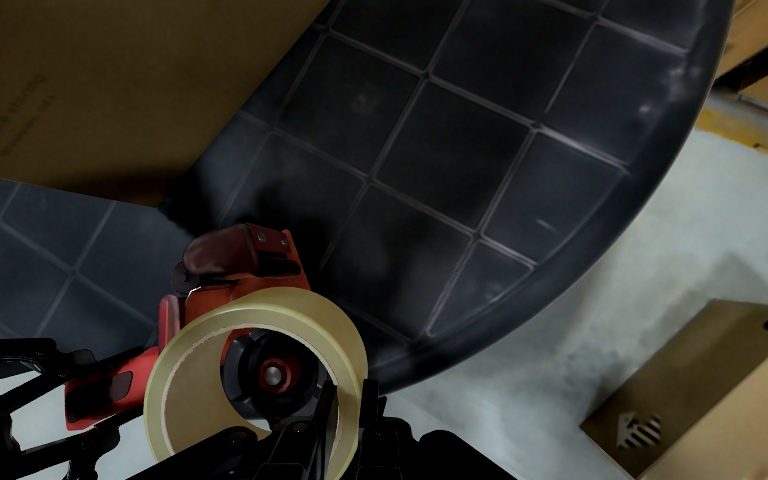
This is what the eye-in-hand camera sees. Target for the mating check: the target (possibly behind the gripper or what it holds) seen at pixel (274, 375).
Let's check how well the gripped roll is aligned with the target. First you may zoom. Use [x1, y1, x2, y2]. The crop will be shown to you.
[140, 200, 420, 480]
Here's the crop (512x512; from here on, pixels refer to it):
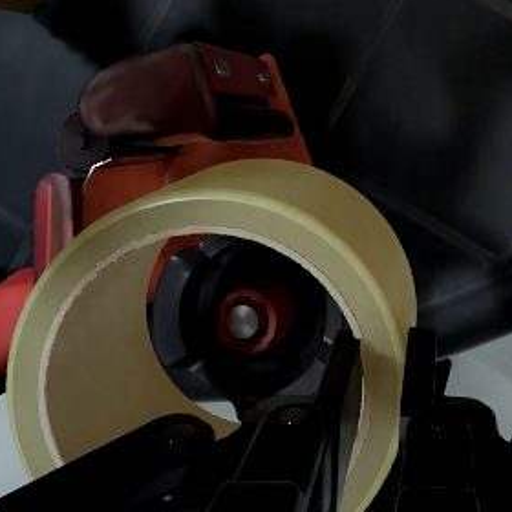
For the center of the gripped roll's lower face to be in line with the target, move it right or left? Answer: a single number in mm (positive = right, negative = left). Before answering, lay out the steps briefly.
Leading end at [264, 308], target at [245, 321]
Gap along the axis ≈ 9.7 mm
Pushed straight on, it lands at [276, 299]
Its miss has a component of 30.5 px right
Scale that way ≈ 2.81 px/mm
Offset = 30.5 / 2.81 = 10.9 mm
So: -10.9
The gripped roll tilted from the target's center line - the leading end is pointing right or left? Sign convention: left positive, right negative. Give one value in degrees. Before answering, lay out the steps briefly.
Leading end at [264, 308]
30 mm back along its center line: [232, 353]
If it were straight, that would be at [219, 342]
The difference has a component of 13.2 px right
At about 3.48 px/mm, that's 13.2 / 3.48 = 3.8 mm
Its rear end leans asin(3.8 / 30) = 7° that way, so its leading end points left
So: +7
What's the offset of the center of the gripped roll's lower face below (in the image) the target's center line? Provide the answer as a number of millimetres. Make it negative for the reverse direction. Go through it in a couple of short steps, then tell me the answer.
Leading end at [264, 308], target at [245, 321]
Gap along the axis ≈ 9.7 mm
Pushed straight on, it lands at [276, 299]
Its miss has a component of 22.9 px up in the image
Scale that way ≈ 3.03 px/mm
Offset = 22.9 / 3.03 = 7.6 mm
So: -7.6
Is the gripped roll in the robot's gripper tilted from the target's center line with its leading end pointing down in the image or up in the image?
up
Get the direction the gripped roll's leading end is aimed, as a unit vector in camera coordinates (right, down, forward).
[-0.01, -0.01, 1.00]
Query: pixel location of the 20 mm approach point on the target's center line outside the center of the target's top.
[216, 342]
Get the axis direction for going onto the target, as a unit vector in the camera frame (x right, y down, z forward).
[0.12, 0.09, 0.99]
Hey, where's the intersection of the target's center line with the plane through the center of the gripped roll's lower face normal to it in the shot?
[232, 331]
